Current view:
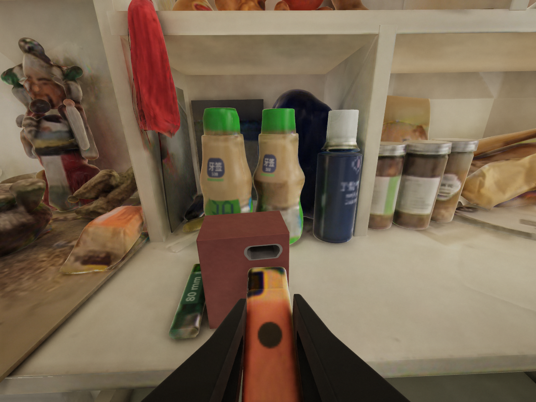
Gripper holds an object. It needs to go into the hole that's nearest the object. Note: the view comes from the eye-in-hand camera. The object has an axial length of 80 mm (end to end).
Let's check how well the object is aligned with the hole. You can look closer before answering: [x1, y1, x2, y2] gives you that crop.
[180, 122, 460, 402]
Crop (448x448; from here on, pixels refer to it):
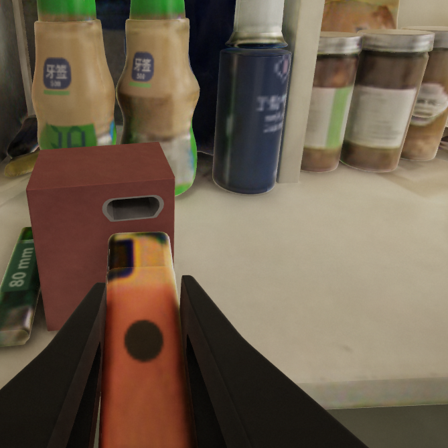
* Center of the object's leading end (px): x=138, y=239
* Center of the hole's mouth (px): x=133, y=208
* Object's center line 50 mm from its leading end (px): x=146, y=407
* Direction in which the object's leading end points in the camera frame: [-0.04, -0.56, 0.83]
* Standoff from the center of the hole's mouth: 26 mm
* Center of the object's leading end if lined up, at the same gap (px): x=140, y=247
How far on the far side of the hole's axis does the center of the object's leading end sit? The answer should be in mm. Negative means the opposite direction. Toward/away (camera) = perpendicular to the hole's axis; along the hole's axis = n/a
-4
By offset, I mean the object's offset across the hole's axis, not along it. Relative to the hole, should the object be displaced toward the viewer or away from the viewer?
Away from the viewer
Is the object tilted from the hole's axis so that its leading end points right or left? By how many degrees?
Right, 7 degrees
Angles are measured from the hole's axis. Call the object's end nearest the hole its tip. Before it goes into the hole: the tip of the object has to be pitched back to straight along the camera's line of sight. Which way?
Away from the lens
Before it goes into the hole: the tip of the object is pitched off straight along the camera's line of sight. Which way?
Toward the lens
